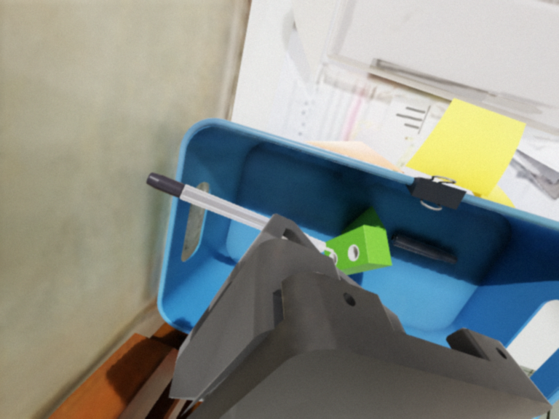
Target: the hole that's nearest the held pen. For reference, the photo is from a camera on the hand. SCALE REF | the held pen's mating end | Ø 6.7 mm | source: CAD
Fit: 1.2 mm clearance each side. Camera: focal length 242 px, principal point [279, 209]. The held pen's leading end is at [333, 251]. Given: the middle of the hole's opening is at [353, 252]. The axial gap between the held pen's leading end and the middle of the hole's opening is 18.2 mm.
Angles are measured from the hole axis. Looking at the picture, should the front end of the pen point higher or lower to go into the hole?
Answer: higher
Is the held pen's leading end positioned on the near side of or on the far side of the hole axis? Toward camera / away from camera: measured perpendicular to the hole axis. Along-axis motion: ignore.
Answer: near side
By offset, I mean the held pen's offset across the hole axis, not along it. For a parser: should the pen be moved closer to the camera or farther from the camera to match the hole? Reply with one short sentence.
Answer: It should be moved farther from the camera.
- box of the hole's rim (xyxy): [348, 246, 357, 259]
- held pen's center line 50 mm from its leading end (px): [266, 224]
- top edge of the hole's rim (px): [353, 246]
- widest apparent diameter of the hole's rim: 13 px
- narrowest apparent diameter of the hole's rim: 9 px
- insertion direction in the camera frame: [0.91, 0.17, 0.38]
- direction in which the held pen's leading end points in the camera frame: [0.86, 0.37, 0.35]
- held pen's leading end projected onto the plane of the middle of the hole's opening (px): [355, 254]
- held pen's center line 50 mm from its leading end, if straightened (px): [261, 242]
